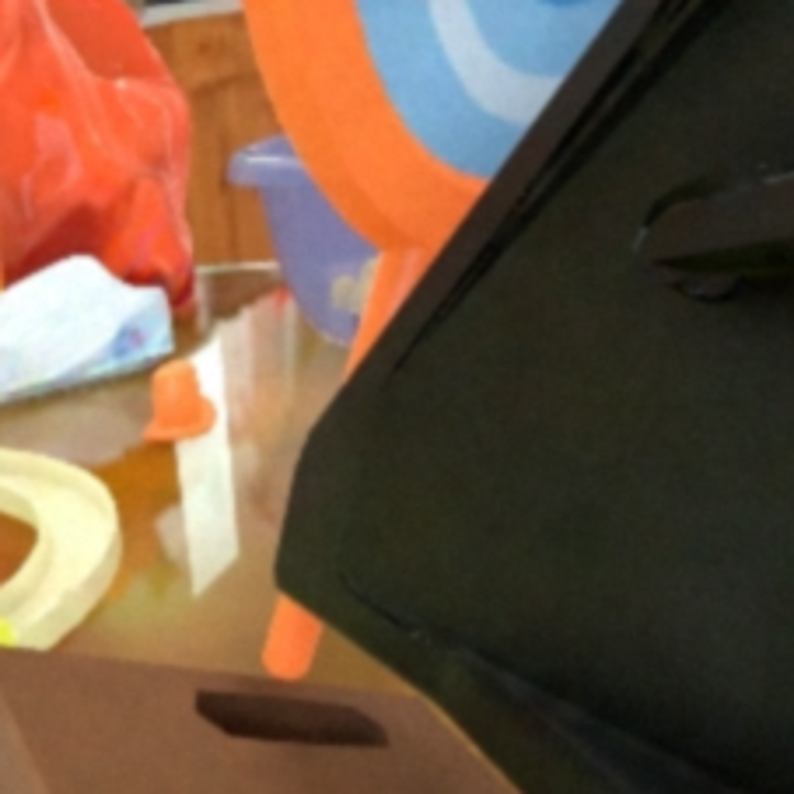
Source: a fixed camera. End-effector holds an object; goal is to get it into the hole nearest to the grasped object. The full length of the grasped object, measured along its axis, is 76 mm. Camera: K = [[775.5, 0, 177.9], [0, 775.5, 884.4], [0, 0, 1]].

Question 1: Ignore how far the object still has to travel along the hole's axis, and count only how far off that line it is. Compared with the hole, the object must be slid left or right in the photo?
Right

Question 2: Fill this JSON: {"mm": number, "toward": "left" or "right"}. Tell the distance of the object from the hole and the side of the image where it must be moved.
{"mm": 3.6, "toward": "right"}

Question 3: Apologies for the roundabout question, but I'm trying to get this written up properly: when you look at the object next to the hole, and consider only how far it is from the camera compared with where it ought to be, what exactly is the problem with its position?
It's too far from the camera

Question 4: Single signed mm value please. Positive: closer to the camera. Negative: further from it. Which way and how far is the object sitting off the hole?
-2.1

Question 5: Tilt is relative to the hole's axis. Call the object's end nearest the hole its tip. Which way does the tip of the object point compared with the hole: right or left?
Right

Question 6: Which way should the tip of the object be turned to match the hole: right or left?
Left
